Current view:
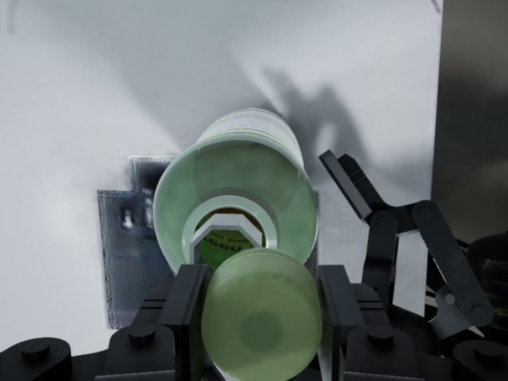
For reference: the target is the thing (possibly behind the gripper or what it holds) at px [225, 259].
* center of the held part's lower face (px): (262, 301)
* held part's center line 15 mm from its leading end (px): (261, 326)
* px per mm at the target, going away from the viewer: 3.1
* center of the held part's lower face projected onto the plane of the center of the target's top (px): (264, 262)
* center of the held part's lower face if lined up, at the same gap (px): (215, 297)
